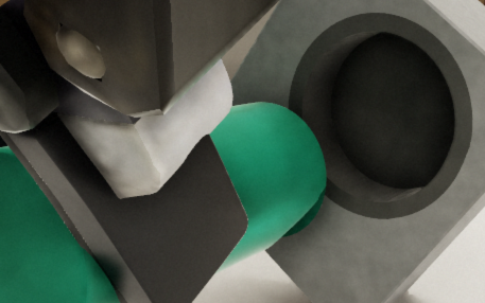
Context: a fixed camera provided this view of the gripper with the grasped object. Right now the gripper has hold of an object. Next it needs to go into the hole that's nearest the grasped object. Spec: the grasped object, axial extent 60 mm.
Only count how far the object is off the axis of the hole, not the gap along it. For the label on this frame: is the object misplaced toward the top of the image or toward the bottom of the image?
Bottom
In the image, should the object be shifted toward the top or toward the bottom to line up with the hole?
Toward the top
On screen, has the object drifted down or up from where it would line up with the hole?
Down
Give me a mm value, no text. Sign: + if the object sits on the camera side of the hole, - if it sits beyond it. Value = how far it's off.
-26.7
